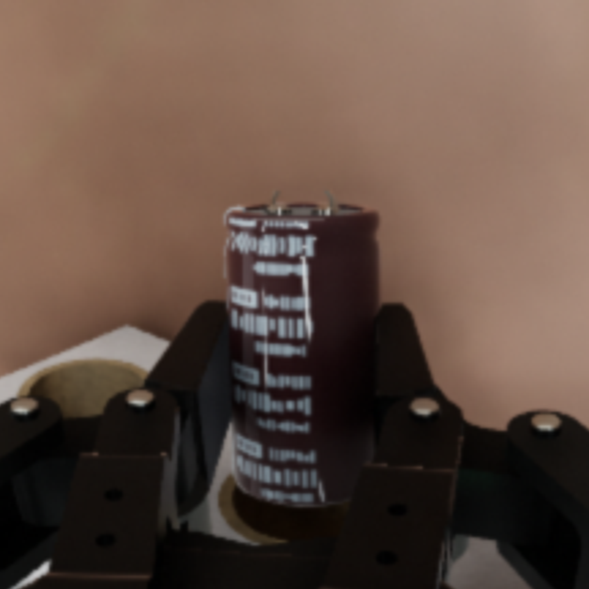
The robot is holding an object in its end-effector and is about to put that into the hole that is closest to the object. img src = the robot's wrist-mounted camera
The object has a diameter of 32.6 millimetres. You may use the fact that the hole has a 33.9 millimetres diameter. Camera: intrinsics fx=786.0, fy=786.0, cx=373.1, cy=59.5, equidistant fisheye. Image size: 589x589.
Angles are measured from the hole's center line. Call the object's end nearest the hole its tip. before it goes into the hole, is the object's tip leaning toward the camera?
yes
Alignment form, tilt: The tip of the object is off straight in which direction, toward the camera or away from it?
The tip is off straight by 12° toward the camera.
